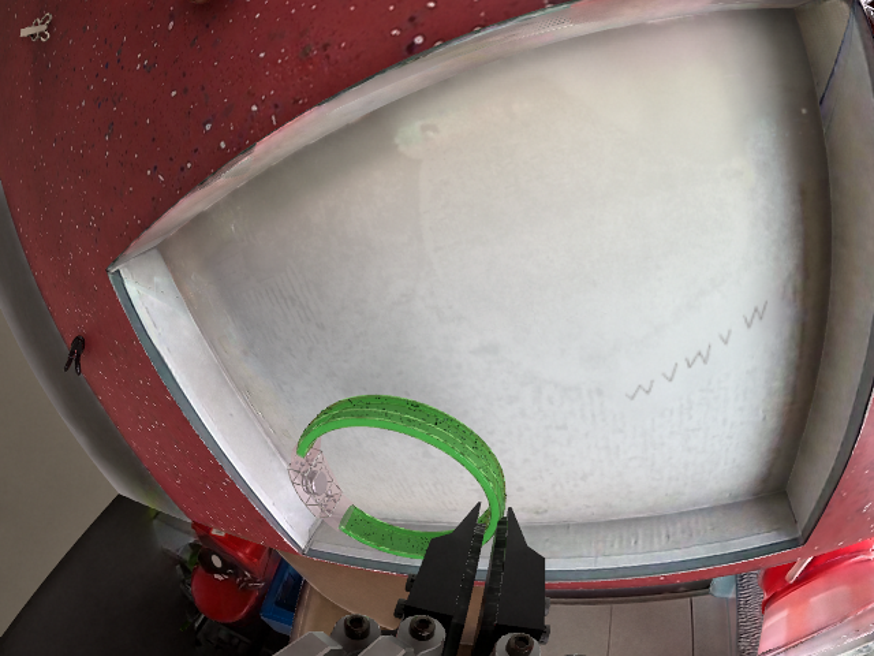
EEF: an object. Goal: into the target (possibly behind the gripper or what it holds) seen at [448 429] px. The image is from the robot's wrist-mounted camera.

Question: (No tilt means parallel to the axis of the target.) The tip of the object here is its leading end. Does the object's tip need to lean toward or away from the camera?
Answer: It needs to lean toward the camera.
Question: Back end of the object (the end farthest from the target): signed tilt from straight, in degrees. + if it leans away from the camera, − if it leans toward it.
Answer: -5°
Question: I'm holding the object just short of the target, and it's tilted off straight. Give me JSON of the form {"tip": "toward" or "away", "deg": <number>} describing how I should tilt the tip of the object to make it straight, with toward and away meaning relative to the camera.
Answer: {"tip": "toward", "deg": 5}
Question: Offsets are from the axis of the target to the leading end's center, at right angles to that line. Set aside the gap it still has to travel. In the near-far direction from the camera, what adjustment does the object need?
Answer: Move it nearer the camera.
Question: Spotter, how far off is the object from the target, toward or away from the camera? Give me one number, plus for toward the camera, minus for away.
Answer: -23.9 mm
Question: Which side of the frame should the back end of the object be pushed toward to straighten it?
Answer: Left
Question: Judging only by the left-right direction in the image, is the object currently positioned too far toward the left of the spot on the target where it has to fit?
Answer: Yes
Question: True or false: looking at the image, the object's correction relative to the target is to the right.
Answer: True
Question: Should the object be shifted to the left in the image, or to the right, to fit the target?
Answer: It should be shifted to the right.
